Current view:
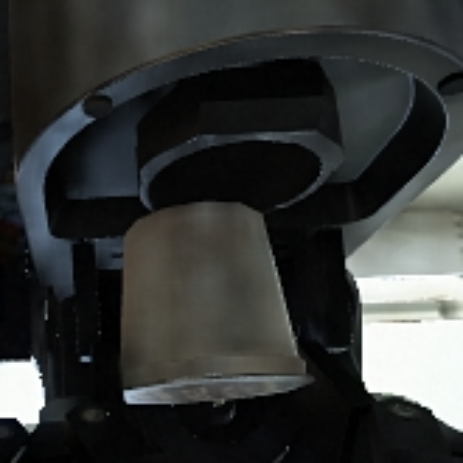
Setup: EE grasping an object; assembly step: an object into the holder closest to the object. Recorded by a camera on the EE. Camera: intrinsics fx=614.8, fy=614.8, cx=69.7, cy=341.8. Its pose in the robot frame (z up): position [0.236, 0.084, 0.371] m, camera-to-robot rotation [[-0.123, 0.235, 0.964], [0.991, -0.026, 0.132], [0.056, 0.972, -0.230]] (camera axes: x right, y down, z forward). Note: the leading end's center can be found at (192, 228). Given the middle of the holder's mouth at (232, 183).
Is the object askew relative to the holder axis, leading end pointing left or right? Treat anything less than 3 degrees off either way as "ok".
ok
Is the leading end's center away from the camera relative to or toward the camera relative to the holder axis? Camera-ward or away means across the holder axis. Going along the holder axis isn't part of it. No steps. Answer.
Toward
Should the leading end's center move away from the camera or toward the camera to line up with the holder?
Away
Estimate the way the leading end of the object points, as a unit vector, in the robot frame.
[-0.03, -0.01, -1.00]
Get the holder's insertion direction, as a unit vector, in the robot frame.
[0.00, 0.00, -1.00]
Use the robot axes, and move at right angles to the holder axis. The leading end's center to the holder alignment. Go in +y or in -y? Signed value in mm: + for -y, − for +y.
-12.1
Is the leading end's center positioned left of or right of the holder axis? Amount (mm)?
Left, 11.7 mm
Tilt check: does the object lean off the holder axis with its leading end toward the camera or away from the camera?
Toward
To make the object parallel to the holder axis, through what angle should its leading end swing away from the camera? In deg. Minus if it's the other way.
2
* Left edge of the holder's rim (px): (149, 197)
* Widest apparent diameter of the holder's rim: 175 px
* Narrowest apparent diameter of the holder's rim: 75 px
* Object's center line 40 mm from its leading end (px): (208, 375)
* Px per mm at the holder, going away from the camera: 1.6
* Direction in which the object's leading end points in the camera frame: [-0.06, -0.98, 0.20]
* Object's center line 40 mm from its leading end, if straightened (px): (208, 374)
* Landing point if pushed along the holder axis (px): (188, 185)
